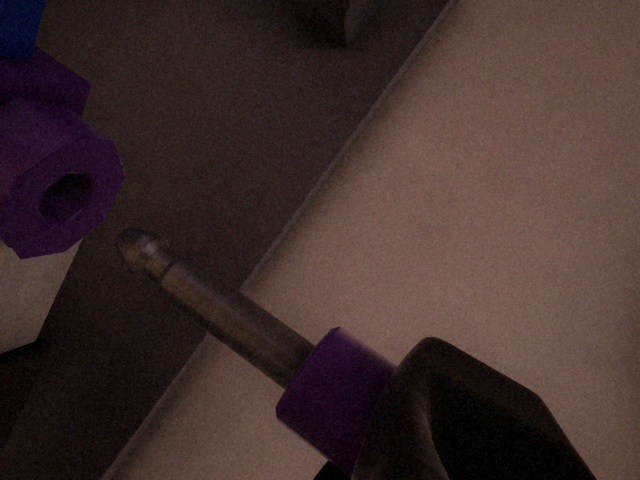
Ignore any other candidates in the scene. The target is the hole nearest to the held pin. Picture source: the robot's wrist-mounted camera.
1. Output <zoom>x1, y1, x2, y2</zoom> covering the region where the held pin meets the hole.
<zoom>0, 130, 260, 390</zoom>
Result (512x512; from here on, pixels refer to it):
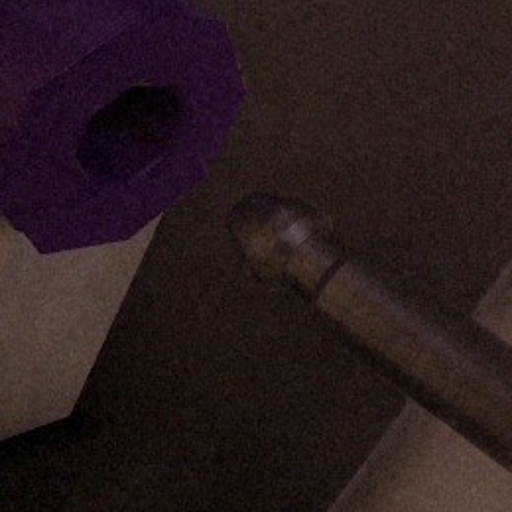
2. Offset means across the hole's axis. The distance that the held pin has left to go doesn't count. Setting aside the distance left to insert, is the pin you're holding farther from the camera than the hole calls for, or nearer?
Farther
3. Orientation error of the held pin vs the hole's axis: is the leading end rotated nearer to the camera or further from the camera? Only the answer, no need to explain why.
further
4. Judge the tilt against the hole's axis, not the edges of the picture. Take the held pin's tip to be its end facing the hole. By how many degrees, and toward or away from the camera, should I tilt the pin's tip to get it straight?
2 degrees, toward the camera.
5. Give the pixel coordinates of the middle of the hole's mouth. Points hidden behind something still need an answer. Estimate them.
(132, 137)
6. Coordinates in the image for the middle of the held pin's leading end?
(242, 211)
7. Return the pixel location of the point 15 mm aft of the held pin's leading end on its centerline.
(377, 310)
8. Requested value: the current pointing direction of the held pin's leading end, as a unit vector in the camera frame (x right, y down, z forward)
[-0.82, -0.54, 0.20]
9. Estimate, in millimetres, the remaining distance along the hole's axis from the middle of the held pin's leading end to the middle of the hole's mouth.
8 mm
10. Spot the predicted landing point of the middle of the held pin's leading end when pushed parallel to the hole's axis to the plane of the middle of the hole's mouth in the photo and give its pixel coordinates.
(171, 159)
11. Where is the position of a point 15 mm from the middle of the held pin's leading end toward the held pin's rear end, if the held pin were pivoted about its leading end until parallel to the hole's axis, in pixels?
(379, 310)
